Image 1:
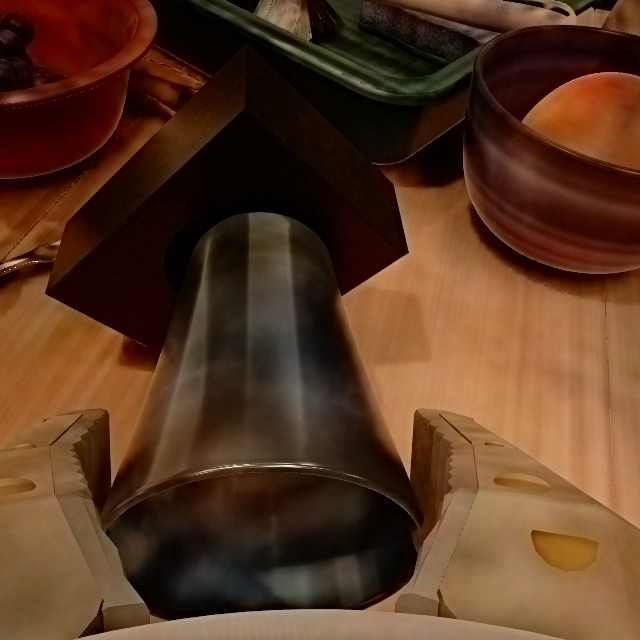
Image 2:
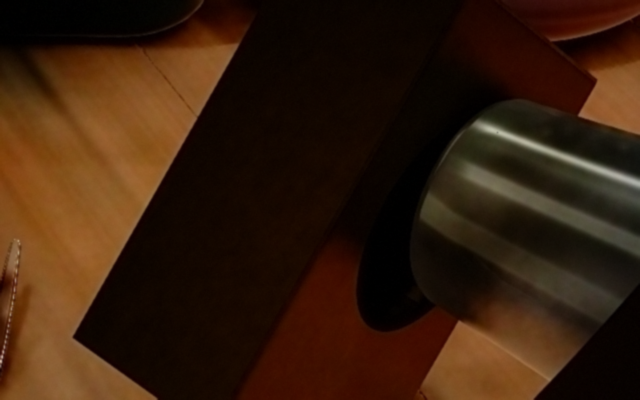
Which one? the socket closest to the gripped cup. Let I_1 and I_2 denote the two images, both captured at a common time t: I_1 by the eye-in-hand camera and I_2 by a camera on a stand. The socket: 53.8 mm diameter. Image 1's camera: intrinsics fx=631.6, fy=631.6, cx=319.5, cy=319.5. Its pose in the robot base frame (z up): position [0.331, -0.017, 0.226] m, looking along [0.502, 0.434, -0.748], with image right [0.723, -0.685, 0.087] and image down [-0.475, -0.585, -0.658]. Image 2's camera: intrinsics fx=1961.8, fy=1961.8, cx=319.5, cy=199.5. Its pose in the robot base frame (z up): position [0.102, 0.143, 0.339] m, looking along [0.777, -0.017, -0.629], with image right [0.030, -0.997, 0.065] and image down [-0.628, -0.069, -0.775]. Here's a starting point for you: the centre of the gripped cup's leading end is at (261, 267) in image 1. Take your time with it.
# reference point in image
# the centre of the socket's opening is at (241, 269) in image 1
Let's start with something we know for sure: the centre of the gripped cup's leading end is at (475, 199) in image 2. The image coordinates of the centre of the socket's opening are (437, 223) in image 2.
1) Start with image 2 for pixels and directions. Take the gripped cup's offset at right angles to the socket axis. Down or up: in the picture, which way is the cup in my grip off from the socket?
up
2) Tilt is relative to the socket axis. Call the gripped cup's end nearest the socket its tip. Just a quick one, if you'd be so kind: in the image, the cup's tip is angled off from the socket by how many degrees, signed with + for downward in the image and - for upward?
+4°
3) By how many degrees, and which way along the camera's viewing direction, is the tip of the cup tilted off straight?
5° away from the camera
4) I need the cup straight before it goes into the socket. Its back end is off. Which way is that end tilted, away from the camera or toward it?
Toward the camera.
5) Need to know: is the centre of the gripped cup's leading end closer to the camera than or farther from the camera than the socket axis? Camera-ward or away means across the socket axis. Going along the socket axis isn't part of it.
Farther
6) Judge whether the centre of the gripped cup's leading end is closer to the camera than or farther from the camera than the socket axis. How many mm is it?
Farther, 1.2 mm
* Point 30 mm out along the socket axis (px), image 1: (239, 334)
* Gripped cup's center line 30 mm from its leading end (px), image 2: (588, 252)
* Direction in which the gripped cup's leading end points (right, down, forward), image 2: [-0.74, -0.37, 0.55]
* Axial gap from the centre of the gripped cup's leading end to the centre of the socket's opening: 4.3 mm
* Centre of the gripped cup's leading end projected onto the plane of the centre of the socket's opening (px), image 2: (459, 190)
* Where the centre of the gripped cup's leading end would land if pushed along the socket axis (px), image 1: (261, 258)
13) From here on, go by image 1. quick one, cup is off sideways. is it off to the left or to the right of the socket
to the right
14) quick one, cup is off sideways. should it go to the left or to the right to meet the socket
to the left
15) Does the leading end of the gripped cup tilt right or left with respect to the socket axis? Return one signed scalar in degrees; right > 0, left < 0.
0
